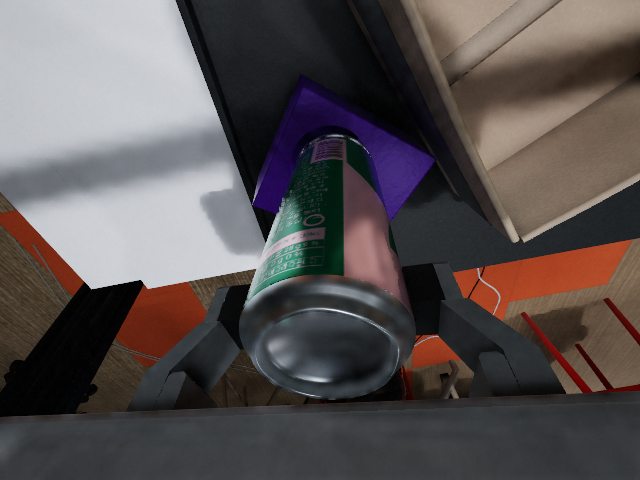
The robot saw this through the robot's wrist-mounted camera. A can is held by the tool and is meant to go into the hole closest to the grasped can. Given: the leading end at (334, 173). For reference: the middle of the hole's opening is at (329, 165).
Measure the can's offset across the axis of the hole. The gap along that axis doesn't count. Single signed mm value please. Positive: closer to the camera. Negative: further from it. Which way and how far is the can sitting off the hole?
3.2
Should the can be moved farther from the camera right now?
Yes
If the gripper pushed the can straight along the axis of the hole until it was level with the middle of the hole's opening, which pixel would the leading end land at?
(330, 160)
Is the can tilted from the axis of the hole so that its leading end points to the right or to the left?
right
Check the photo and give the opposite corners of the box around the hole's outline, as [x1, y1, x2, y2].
[290, 125, 367, 199]
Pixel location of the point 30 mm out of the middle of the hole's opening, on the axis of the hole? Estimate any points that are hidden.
(333, 183)
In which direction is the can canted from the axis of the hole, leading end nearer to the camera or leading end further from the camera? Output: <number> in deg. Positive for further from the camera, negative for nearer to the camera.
+3
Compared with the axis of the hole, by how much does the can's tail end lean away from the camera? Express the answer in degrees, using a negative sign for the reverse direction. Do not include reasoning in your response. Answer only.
-3
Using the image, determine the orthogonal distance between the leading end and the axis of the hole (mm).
3.7
